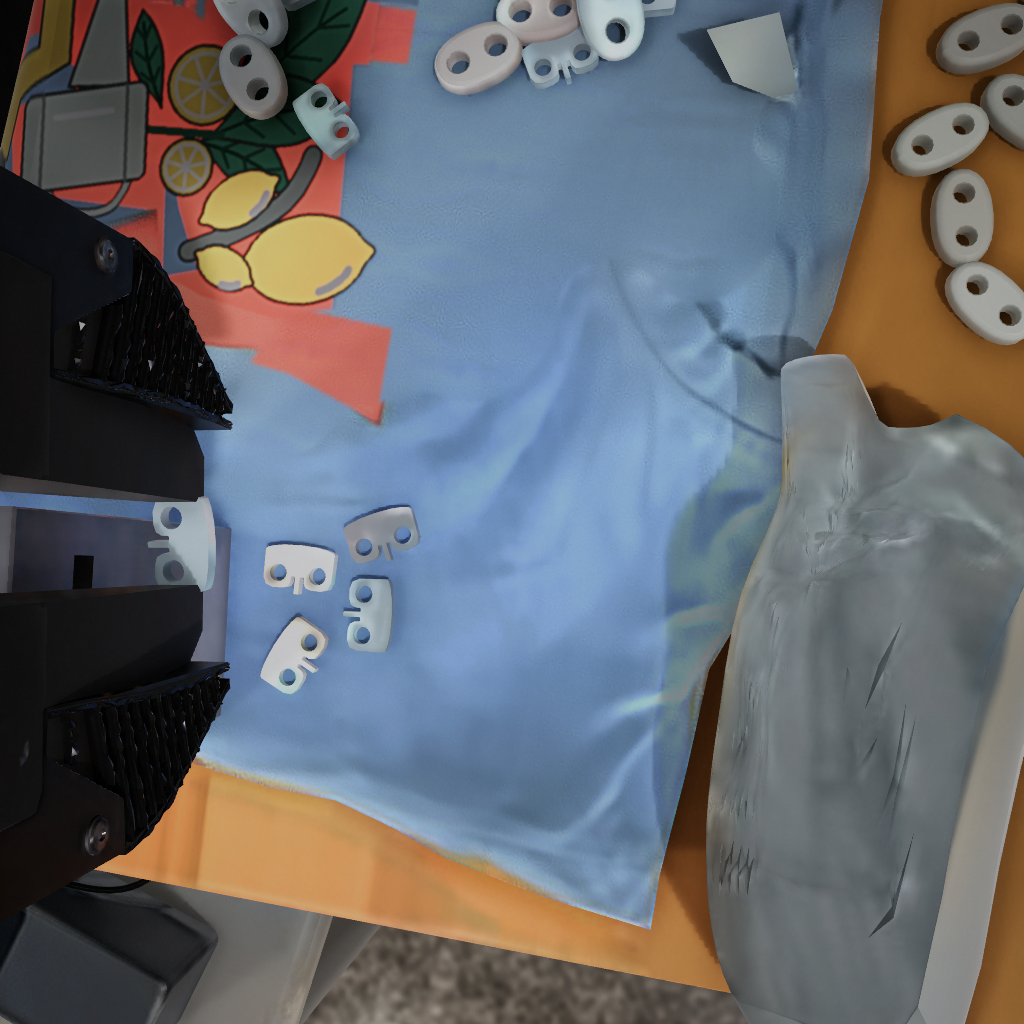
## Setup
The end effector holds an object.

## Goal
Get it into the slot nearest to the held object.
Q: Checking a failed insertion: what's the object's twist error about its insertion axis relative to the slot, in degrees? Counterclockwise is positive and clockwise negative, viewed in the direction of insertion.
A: 8°
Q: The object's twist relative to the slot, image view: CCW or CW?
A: CCW
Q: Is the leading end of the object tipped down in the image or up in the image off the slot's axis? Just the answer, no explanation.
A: Down
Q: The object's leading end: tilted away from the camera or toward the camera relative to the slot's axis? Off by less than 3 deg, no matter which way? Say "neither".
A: neither
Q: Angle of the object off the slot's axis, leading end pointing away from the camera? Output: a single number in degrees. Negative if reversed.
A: 1
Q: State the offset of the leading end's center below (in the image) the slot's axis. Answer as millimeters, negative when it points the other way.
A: -13.6
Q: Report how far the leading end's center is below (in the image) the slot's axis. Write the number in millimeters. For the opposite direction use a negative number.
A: -13.6
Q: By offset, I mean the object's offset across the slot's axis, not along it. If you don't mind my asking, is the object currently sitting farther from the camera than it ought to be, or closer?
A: farther
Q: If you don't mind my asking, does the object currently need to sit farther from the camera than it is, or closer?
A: closer
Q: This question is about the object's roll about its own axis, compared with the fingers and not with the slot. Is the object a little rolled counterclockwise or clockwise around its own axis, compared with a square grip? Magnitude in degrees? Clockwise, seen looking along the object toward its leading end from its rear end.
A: Counterclockwise, 7 deg
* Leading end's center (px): (151, 543)
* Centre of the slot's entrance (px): (80, 611)
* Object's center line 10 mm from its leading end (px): (200, 543)
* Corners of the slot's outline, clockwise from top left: (74, 555), (93, 555), (87, 666), (67, 670)
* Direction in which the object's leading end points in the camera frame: [-0.99, 0.00, 0.16]
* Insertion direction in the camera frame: [-0.99, -0.03, 0.14]
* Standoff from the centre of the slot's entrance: 11.8 mm
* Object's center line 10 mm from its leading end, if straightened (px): (201, 545)
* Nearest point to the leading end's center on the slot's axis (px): (139, 614)
